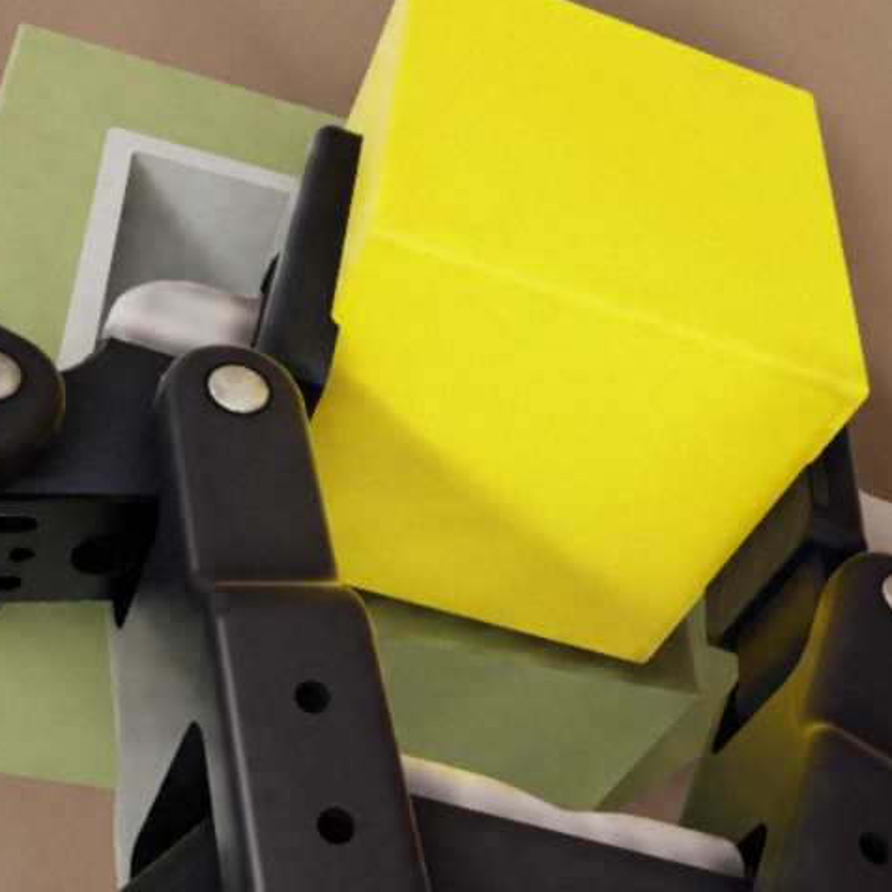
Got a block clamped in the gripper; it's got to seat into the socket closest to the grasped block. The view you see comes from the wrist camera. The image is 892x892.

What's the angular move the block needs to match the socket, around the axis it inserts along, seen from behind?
6 degrees counterclockwise

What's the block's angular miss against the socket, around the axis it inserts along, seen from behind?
6 degrees clockwise

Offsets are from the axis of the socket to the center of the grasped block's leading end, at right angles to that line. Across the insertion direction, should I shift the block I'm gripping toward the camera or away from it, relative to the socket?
I should shift it away from the camera.

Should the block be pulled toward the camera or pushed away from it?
pushed

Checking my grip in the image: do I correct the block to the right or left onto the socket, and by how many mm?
Left, 22.6 mm

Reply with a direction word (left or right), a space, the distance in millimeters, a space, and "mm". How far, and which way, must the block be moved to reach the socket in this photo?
left 22.6 mm
